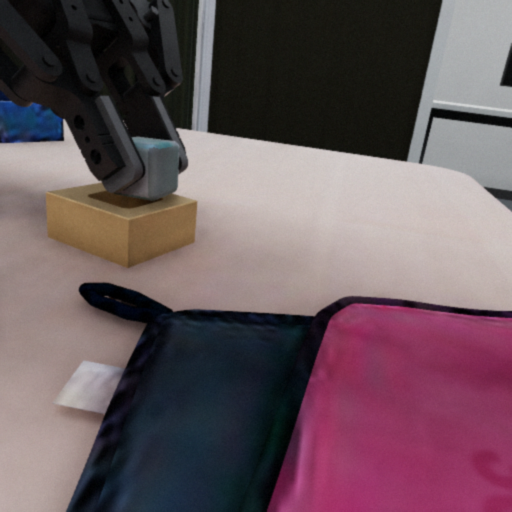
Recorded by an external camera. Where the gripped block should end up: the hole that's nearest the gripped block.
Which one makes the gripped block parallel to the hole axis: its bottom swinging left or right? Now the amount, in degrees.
Left, 2°
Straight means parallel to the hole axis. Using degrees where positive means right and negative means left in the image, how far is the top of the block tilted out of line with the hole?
-2°
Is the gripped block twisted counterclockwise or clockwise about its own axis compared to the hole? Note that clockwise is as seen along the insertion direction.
Counterclockwise
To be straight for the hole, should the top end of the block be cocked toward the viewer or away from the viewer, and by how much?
Toward the viewer, 2°
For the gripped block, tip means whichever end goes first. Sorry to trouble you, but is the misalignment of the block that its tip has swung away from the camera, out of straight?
No
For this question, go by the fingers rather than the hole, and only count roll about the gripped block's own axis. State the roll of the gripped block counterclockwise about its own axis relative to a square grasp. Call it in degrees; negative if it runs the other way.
9
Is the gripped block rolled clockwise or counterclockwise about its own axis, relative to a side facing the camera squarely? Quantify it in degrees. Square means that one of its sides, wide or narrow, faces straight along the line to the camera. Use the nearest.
Clockwise, 33°
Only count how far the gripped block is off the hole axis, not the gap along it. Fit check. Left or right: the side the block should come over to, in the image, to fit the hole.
Left
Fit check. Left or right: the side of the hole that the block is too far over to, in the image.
Right
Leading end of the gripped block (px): (144, 193)
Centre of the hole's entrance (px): (125, 197)
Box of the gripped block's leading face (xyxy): [106, 185, 180, 202]
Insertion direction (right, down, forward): [-0.12, 0.93, 0.36]
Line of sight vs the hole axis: 75°
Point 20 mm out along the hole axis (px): (126, 156)
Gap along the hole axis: 3 mm
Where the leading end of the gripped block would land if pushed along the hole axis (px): (144, 199)
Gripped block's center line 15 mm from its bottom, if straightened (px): (145, 162)
